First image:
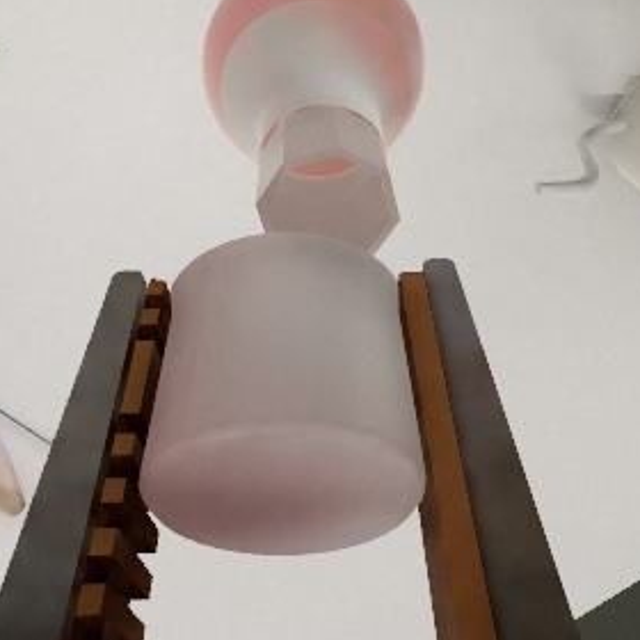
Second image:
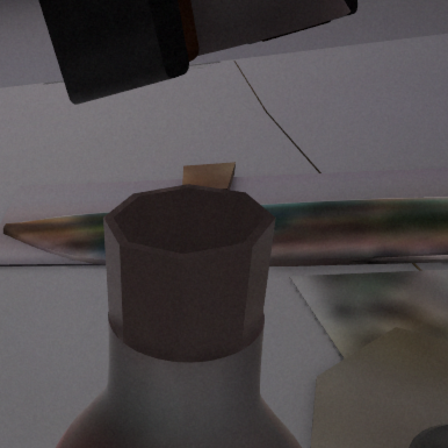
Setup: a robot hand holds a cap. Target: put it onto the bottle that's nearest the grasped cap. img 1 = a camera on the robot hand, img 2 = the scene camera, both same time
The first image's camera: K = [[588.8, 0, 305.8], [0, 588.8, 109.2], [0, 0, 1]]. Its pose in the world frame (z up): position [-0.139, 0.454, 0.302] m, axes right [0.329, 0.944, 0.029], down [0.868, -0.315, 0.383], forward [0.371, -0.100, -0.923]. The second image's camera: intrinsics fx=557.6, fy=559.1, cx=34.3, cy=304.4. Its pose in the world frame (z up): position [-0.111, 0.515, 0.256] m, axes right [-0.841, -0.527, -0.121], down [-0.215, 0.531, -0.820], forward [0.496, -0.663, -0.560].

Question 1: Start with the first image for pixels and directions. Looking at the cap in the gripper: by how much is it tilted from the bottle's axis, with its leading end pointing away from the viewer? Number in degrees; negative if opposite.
-12

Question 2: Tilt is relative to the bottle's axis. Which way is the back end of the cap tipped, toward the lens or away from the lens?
Away from the lens

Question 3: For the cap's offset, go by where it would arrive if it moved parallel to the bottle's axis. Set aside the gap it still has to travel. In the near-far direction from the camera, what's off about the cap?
It's too far from the camera.

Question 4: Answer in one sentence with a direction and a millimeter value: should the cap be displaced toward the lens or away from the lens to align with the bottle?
It should be displaced 1 mm toward the lens.
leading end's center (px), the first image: [286, 315]
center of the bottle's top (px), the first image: [328, 212]
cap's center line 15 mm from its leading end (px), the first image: [284, 429]
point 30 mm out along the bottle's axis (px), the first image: [344, 347]
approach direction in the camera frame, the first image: [-0.03, -0.38, 0.92]
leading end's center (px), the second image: [215, 43]
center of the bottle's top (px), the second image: [186, 217]
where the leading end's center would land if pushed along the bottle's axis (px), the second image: [206, 198]
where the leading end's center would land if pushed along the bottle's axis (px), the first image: [286, 222]

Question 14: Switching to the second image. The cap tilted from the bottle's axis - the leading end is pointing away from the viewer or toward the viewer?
toward

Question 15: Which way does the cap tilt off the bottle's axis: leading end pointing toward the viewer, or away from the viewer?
toward
